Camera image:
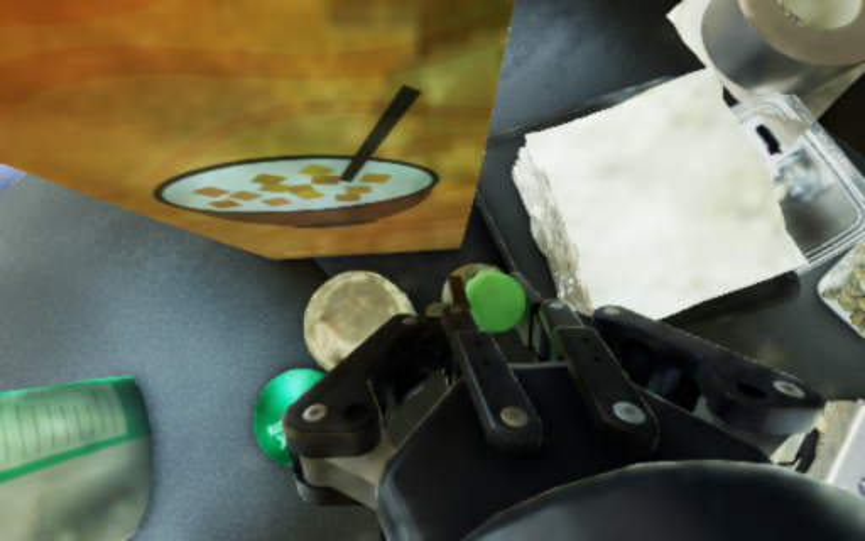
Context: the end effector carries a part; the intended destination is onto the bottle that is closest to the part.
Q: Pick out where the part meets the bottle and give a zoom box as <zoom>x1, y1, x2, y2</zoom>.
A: <zoom>400, 210, 570, 380</zoom>
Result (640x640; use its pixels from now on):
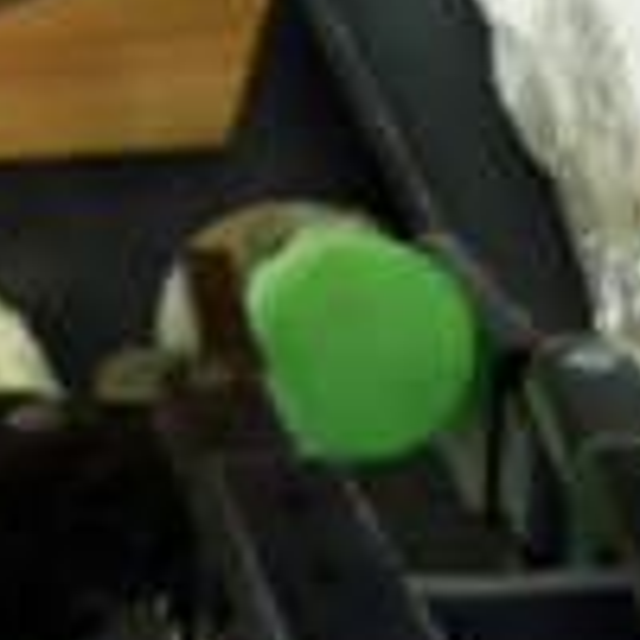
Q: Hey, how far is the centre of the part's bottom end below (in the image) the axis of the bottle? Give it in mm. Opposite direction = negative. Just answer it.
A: 7
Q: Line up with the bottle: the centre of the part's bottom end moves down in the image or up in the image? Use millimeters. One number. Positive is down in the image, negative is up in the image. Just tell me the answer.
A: -7
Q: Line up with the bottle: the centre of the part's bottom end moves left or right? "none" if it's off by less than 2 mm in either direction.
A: none
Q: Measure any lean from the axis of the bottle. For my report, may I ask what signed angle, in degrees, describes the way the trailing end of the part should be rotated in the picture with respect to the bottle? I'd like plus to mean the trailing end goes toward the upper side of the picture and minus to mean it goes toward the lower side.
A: +12°
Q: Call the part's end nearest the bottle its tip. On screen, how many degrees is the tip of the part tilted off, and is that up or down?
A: 12°, up
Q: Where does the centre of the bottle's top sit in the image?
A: (337, 286)
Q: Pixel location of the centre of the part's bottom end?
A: (338, 335)
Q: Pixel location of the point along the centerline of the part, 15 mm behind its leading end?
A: (364, 351)
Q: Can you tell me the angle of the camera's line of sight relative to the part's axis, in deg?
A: 13°
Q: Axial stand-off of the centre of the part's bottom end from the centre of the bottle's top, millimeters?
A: Can't tell exactly when looking along the axis: probably 0 to 10 mm. A look from the side would settle it.
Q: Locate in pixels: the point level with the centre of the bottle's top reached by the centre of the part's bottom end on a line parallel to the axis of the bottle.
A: (334, 337)
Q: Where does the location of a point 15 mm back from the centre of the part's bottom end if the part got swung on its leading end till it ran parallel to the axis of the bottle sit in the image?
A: (356, 324)
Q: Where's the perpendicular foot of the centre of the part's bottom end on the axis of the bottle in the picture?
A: (340, 283)
